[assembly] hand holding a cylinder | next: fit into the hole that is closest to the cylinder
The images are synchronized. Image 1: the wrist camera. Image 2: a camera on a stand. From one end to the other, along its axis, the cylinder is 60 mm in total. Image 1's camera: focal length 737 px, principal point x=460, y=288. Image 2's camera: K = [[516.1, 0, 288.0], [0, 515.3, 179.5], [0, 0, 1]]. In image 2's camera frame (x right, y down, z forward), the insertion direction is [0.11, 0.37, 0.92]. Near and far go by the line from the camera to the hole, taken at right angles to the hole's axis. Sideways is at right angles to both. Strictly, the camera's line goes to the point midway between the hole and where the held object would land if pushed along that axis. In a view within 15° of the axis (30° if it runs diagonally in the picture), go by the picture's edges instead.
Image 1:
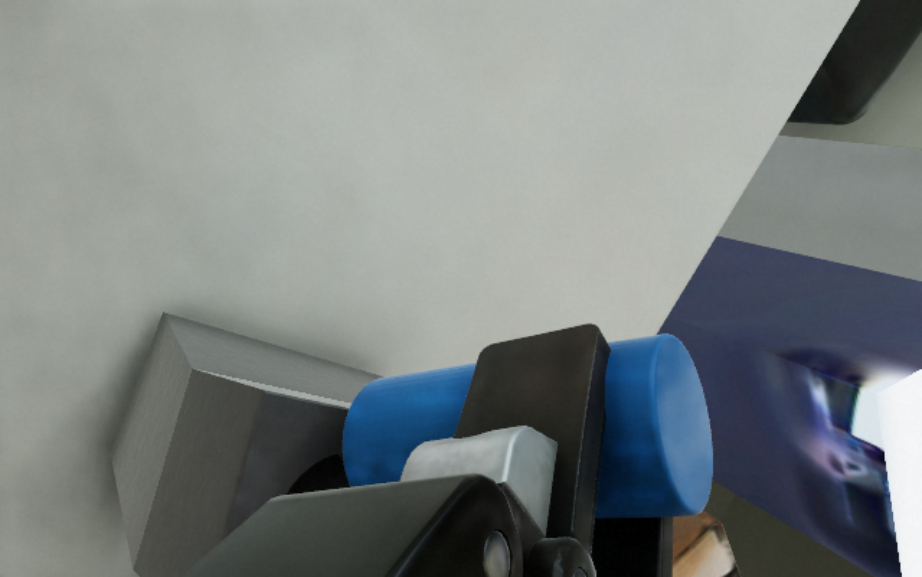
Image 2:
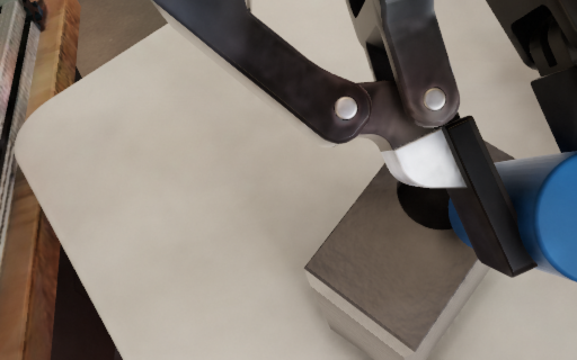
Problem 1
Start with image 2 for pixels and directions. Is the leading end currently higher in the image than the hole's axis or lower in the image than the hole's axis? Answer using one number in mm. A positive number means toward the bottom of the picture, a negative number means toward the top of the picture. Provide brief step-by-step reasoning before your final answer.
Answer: Leading end at x=492, y=208, hole at x=440, y=188
Gap along the axis ≈ 9.6 mm
Pushed straight in, it lands at x=484, y=217
Its miss has a component of 30.2 px toward the bottom of the picture
Scale that way ≈ 2.75 px/mm
Offset = 30.2 / 2.75 = 11.0 mm
So: +11.0

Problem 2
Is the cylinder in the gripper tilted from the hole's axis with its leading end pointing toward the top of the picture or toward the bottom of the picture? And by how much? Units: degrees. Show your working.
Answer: Leading end at x=492, y=208
30 mm back along its center line: x=535, y=212
If it were straight, that would be at x=520, y=173
The difference has a component of 37.1 px toward the bottom of the picture
At about 3.55 px/mm, that's 37.1 / 3.55 = 10.5 mm
Its back end leans asin(10.5 / 30) = 20° that way, so its leading end points toward the top of the picture
So: up, 20°

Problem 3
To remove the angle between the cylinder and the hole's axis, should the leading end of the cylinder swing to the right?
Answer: yes

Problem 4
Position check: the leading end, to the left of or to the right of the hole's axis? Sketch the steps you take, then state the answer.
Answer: Leading end at x=492, y=208, hole at x=440, y=188
Gap along the axis ≈ 9.6 mm
Pushed straight in, it lands at x=484, y=217
Its miss has a component of 40.8 px to the right
Scale that way ≈ 2.97 px/mm
Offset = 40.8 / 2.97 = 13.7 mm
So: right

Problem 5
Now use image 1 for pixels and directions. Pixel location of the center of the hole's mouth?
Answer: x=341, y=524

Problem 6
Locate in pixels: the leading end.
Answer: x=389, y=448

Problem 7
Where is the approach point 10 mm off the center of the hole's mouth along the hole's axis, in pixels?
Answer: x=368, y=538

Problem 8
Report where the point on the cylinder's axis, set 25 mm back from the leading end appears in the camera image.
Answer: x=496, y=439

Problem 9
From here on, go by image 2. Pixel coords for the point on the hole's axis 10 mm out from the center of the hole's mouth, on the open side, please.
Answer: x=445, y=177

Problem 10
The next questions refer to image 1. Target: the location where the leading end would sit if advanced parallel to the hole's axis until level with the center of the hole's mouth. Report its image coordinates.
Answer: x=362, y=439

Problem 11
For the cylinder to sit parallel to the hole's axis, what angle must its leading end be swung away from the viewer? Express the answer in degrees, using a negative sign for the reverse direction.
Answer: +9

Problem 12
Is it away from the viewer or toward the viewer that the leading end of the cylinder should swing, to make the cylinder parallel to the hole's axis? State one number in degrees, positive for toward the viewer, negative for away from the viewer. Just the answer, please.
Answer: -9
